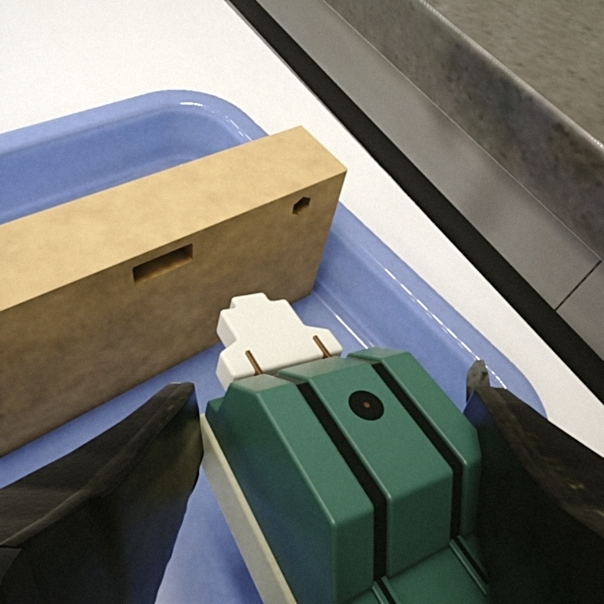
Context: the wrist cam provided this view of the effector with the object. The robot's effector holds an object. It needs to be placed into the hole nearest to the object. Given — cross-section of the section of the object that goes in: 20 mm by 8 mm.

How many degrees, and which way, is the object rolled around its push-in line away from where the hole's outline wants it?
12° clockwise.
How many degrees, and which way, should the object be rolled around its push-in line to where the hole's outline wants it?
12° counterclockwise.
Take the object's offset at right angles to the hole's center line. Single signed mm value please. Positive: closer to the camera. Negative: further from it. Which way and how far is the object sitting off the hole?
12.0
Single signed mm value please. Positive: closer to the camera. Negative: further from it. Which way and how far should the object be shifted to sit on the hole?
-12.0
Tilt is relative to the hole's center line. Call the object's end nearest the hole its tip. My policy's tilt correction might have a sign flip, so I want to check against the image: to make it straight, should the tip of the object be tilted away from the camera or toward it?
The tip should be tilted toward the camera.
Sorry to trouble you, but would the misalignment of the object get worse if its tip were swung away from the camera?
Yes
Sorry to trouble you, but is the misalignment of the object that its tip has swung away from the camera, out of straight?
Yes
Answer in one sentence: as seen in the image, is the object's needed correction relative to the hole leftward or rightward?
Its needed correction is leftward.
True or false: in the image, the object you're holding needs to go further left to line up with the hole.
True
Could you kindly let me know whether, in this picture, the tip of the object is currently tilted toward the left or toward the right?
The tip is tilted toward the right.
